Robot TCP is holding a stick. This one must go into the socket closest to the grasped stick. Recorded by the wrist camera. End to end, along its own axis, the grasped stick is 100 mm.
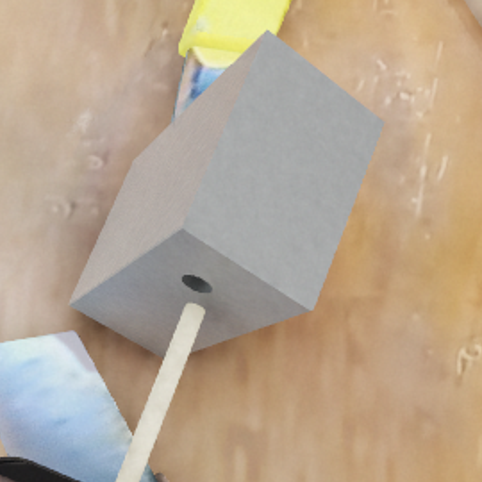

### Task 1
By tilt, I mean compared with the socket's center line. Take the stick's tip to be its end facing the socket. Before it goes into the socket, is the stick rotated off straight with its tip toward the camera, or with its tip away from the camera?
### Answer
It's rotated with its tip away from the camera.

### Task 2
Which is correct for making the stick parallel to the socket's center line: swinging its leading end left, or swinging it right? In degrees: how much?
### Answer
right, 1°

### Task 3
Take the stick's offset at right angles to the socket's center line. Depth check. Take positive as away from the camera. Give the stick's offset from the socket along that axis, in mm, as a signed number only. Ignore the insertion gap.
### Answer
+7.0

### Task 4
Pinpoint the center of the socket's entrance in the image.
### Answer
[196, 284]

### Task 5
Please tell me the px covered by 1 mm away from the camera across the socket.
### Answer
1.9

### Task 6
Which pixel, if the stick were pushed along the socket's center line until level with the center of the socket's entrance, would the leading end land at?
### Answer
[199, 299]
